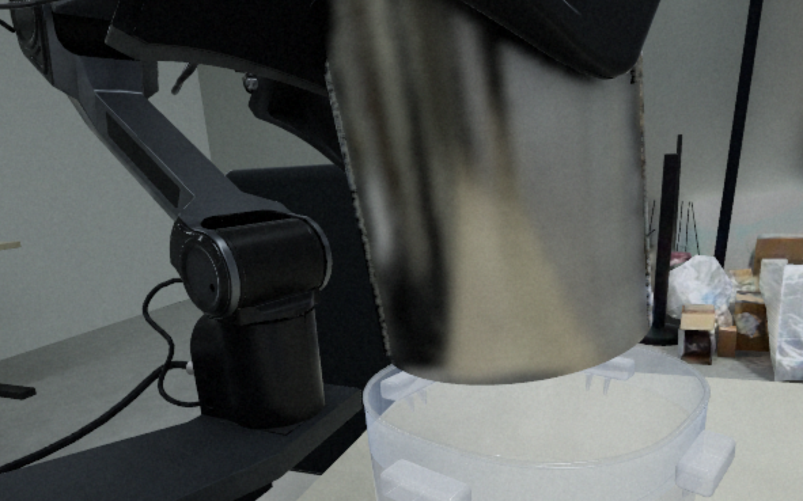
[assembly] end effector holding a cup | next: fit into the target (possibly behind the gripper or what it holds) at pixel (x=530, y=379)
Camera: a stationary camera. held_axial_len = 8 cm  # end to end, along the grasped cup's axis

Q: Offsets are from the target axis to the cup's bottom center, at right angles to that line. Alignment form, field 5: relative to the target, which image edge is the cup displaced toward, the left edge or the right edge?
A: Left edge

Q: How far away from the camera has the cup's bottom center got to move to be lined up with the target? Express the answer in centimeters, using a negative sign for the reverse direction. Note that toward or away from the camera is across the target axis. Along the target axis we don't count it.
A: -1.29

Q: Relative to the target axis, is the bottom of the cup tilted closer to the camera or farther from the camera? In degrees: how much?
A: farther, 5.6 degrees

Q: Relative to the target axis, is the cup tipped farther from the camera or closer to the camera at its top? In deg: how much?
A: closer, 5.6 degrees

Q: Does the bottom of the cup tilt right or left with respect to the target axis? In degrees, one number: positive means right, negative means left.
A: 5.6

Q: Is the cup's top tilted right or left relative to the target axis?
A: left

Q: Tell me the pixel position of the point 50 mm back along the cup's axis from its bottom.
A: [487, 125]

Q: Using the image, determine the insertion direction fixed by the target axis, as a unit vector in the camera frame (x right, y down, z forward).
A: [0.05, 0.96, 0.27]

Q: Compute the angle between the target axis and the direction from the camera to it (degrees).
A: 68.3 degrees

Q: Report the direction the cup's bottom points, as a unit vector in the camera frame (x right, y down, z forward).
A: [0.17, 0.93, 0.34]

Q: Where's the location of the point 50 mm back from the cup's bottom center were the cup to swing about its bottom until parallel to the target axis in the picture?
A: [508, 123]

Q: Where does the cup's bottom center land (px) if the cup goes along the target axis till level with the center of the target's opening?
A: [512, 361]
